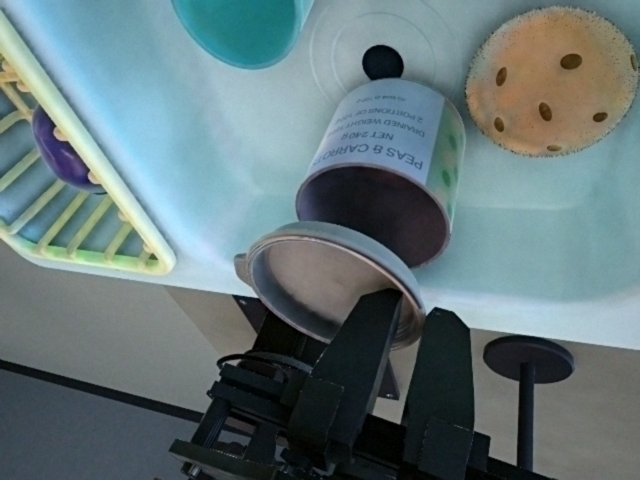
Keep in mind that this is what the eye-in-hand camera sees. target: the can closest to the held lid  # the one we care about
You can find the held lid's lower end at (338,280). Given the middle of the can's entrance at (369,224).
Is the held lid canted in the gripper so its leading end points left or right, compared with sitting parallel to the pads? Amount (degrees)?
0°
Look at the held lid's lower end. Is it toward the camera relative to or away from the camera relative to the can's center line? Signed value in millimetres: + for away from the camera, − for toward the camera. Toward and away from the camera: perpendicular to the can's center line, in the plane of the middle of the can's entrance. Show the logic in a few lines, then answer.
Leading end at (338,280), can at (369,224)
Gap along the axis ≈ 31.4 mm
Pushed straight in, it lands at (360,215)
Its miss has a component of 4.9 px toward the camera
Scale that way ≈ 1.63 px/mm
Offset = 4.9 / 1.63 = 3.0 mm
So: -3.0
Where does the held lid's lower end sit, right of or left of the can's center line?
Left
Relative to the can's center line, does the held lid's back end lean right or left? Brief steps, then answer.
Leading end at (338,280)
10 mm back along its center line: (328,302)
If it were straight, that would be at (330,303)
The difference has a component of 2.2 px left
At about 2.94 px/mm, that's 2.2 / 2.94 = 0.7 mm
Its back end leans asin(0.7 / 10) = 4° that way, so its leading end points right
So: Left
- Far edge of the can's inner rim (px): (355,264)
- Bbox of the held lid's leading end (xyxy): [263, 220, 421, 328]
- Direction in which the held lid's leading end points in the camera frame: [0.36, -0.72, 0.59]
